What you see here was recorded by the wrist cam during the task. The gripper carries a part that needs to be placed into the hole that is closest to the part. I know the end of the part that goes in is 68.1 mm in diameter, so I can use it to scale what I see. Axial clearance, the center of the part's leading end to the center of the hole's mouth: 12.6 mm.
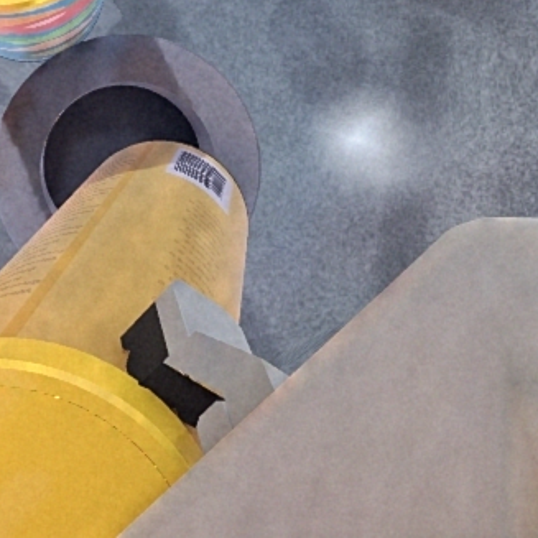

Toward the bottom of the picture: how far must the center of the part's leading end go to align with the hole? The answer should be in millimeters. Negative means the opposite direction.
-20.8
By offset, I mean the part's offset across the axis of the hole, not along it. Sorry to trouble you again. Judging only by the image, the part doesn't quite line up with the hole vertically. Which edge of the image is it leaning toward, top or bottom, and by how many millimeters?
Bottom, 20.8 mm
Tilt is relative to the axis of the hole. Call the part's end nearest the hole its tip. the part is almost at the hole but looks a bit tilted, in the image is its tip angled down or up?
its tip is angled up.
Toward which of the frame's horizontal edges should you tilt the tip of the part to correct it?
Toward the bottom edge
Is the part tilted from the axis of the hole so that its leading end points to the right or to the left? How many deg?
14° right
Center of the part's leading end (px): [162, 223]
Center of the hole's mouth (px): [129, 169]
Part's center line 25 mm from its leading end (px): [154, 242]
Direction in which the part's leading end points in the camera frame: [0.12, -0.19, 0.98]
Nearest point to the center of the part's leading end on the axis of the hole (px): [131, 171]
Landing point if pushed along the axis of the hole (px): [159, 219]
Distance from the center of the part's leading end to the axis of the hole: 24.2 mm
